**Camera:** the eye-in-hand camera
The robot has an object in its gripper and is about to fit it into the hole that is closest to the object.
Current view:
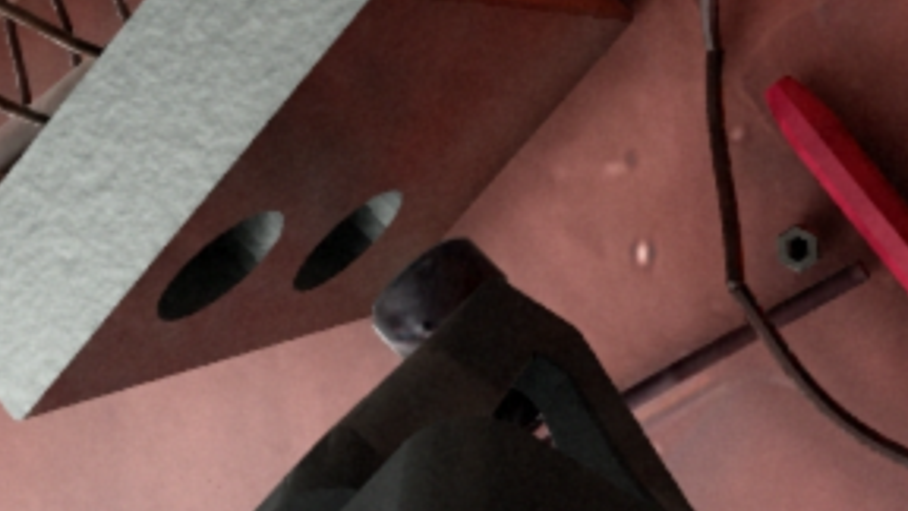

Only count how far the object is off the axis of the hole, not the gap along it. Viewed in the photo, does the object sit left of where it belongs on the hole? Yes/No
No
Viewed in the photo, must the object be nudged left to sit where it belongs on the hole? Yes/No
Yes
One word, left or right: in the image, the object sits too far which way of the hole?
right
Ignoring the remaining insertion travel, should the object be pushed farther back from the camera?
Yes.
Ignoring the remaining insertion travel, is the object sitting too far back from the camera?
No.
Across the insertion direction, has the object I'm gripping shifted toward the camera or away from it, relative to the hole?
It has shifted toward the camera.
